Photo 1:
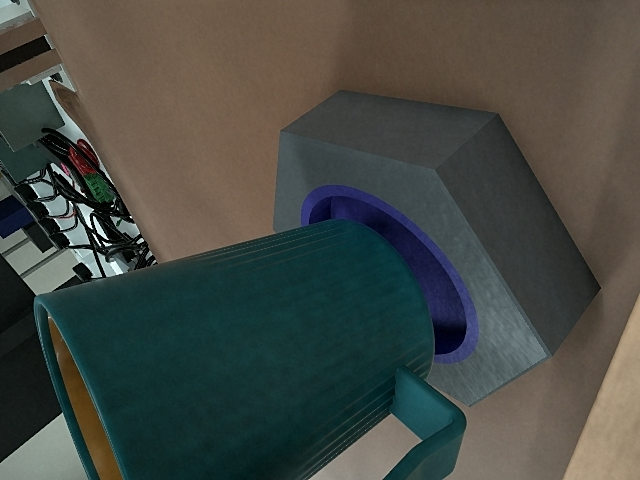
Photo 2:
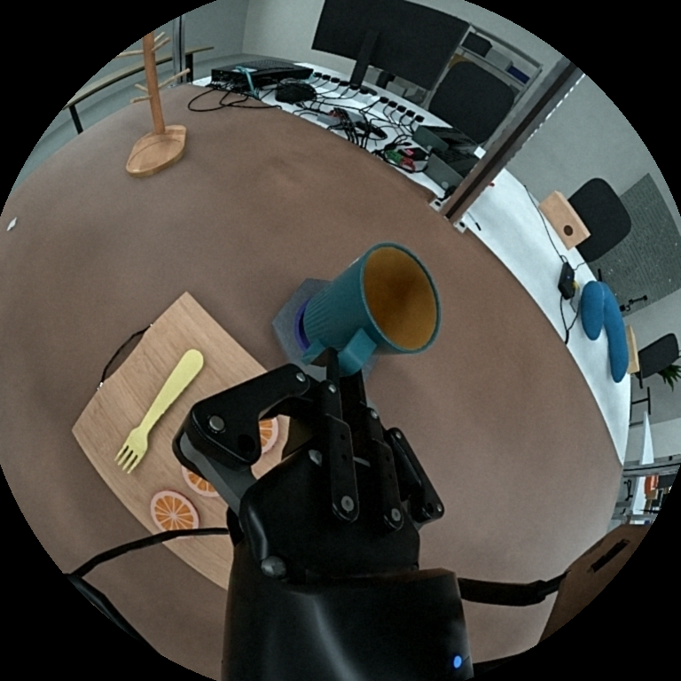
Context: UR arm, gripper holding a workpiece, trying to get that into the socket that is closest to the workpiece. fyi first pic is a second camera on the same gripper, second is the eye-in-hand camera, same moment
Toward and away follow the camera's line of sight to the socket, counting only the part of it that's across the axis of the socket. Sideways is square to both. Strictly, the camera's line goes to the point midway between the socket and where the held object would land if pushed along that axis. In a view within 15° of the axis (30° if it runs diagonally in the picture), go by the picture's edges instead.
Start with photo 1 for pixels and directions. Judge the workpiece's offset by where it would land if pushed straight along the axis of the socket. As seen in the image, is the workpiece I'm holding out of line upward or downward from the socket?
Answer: downward
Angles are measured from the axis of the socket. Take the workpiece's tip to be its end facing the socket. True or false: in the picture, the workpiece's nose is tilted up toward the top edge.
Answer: False
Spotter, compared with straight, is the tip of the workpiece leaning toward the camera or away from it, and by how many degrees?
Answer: Away from the camera, 12.6°
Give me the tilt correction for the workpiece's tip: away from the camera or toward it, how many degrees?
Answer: Toward the camera, 12.6°
